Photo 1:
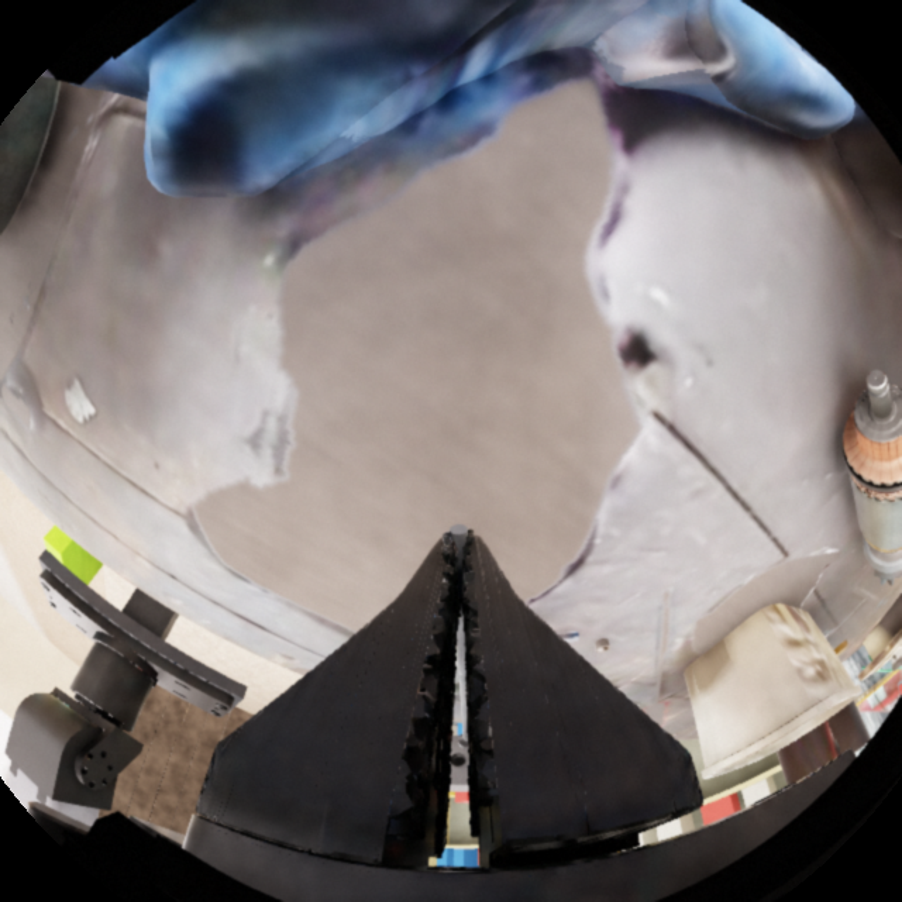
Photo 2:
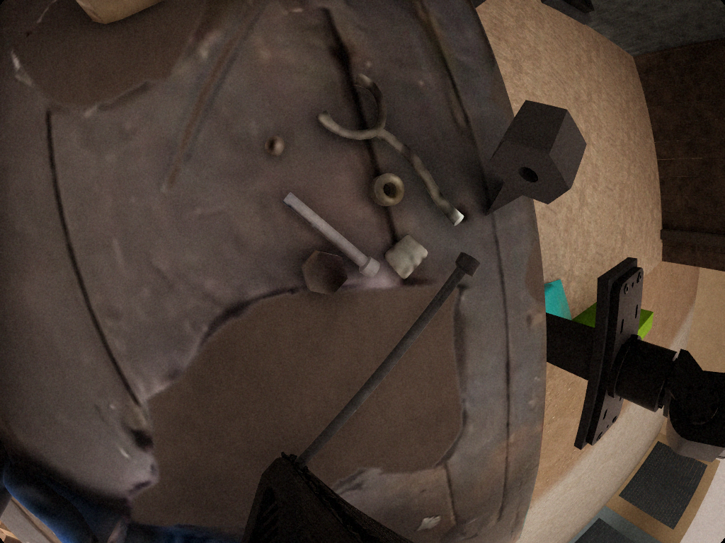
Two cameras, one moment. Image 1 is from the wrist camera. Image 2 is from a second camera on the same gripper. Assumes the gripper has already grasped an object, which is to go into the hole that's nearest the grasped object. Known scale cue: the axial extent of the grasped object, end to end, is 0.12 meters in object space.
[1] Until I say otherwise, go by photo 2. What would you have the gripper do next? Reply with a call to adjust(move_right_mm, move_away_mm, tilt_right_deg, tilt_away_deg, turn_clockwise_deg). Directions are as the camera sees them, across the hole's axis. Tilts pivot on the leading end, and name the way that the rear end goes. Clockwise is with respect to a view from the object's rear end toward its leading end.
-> adjust(3.9, 5.4, 4, -5, 0)
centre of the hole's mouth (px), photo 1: (457, 759)
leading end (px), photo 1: (467, 742)
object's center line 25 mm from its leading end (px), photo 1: (465, 720)
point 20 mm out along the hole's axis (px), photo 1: (456, 751)
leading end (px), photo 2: (470, 257)
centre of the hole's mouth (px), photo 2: (528, 174)
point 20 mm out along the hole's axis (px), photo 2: (507, 214)
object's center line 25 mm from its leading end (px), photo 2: (424, 321)
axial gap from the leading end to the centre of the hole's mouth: 42.9 mm
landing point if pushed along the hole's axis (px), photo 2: (522, 162)
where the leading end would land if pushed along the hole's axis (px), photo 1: (469, 762)
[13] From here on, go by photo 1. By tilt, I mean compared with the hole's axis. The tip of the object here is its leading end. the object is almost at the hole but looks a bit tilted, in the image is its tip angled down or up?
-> its tip is angled down.
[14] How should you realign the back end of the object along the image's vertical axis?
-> Tilt it down
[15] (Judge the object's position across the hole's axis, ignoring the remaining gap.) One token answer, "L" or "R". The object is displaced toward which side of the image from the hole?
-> R
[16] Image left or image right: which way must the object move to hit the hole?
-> Image left
